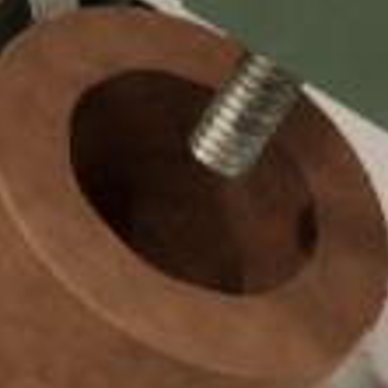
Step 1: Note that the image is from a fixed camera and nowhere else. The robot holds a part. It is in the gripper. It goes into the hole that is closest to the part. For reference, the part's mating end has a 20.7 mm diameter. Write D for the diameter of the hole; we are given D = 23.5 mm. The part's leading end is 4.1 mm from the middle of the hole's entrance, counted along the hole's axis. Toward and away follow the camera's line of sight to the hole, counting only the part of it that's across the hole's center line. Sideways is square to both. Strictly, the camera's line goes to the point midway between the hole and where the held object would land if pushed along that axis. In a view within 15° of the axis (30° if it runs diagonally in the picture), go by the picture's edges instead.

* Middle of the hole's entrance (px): (194, 179)
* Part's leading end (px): (220, 151)
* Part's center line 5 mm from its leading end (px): (247, 108)
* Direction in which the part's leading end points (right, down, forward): [-0.39, 0.72, 0.58]
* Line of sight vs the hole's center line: 49 degrees
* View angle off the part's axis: 56 degrees
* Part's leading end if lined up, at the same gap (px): (217, 150)
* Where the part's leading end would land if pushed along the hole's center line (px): (197, 180)
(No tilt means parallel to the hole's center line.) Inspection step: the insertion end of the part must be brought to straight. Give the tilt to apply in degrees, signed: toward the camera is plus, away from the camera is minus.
-6°
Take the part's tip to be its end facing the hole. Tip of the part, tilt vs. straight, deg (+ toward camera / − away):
6°
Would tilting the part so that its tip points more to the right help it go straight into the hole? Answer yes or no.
no
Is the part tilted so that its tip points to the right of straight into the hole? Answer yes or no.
yes
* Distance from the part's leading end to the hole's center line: 0 mm
